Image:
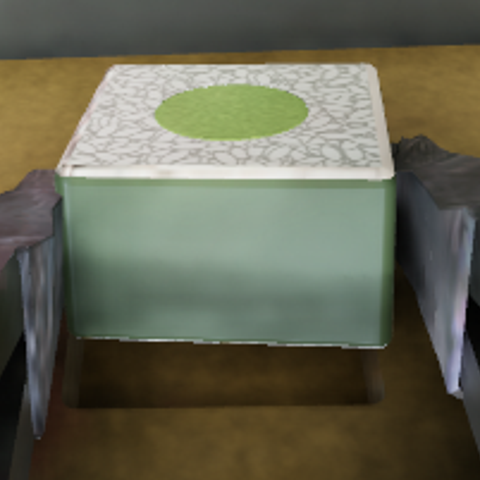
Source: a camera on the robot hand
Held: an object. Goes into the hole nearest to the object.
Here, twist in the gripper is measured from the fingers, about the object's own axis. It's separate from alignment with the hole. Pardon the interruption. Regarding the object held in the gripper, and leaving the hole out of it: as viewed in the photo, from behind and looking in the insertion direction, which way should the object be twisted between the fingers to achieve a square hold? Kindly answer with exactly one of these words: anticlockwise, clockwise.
anticlockwise
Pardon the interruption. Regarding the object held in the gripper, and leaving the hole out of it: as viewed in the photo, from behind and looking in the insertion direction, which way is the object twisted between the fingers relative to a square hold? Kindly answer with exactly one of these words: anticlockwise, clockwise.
clockwise
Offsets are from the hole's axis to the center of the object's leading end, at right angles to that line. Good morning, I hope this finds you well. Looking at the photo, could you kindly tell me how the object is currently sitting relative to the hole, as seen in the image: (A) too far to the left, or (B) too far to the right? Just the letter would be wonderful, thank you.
B
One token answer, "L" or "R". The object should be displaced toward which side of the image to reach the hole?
L
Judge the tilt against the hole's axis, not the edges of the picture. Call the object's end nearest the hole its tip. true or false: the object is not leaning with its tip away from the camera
true
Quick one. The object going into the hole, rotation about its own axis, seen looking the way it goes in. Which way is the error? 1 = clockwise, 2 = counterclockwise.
1
